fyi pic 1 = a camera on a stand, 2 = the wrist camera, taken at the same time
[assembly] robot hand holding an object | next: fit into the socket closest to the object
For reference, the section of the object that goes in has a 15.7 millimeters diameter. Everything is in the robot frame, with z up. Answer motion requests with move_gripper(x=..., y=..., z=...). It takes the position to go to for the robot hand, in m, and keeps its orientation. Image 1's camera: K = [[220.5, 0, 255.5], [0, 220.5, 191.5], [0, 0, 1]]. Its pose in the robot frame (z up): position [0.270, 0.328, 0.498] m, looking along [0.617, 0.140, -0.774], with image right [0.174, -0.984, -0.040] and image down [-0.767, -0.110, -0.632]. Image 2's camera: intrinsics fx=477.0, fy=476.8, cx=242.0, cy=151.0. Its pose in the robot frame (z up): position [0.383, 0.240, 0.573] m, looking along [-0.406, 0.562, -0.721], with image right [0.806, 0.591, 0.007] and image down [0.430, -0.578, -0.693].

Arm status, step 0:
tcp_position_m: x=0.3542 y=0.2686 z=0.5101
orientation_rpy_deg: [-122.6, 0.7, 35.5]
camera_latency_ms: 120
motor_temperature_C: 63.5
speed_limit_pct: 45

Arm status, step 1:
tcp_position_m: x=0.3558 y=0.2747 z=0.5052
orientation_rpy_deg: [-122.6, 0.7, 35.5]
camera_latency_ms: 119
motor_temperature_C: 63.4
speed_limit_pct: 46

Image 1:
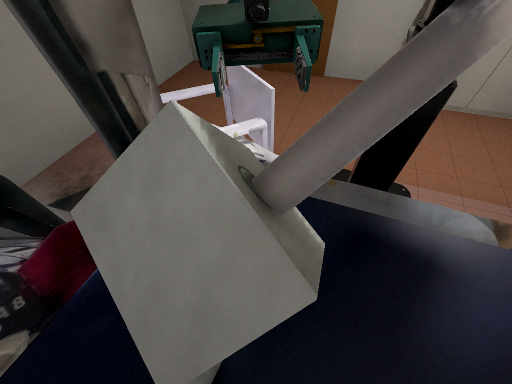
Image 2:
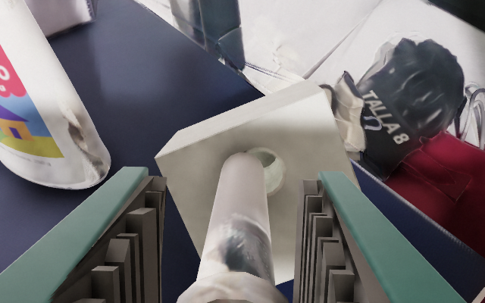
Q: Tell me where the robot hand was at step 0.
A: x=0.3542 y=0.2686 z=0.5101
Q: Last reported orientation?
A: [-122.6, 0.7, 35.5]
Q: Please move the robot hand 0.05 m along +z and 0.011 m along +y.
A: move_gripper(x=0.3558, y=0.2857, z=0.5552)
